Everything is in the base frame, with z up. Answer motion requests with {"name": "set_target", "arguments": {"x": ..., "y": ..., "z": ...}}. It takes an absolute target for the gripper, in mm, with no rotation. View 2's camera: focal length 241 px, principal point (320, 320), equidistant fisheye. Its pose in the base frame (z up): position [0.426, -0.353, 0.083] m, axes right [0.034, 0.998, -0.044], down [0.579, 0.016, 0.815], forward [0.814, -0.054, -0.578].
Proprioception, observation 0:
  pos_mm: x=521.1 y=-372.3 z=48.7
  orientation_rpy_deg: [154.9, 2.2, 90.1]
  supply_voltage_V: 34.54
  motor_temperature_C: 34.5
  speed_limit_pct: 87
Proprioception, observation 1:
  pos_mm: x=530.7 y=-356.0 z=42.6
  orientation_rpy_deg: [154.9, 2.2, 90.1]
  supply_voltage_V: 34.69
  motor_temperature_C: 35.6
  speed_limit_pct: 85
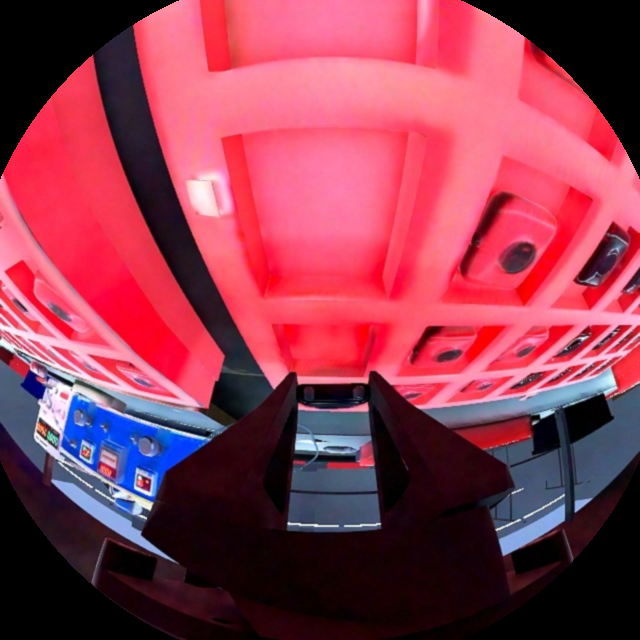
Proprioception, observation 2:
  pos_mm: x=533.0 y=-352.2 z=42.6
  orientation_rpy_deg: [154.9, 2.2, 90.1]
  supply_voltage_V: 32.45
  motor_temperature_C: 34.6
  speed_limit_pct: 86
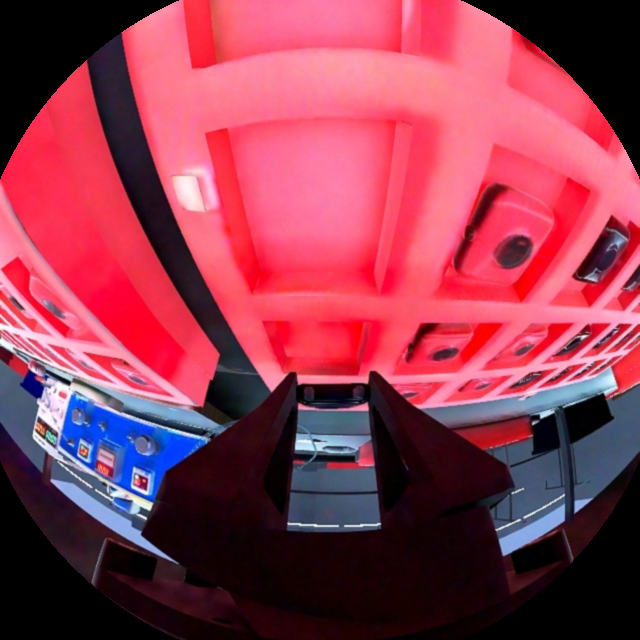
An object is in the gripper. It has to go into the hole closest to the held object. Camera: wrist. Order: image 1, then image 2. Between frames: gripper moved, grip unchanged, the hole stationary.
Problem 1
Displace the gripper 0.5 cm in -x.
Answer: {"name": "set_target", "arguments": {"x": 528.0, "y": -352.2, "z": 42.6}}
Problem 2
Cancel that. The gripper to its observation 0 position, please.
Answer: {"name": "set_target", "arguments": {"x": 521.1, "y": -372.3, "z": 48.7}}
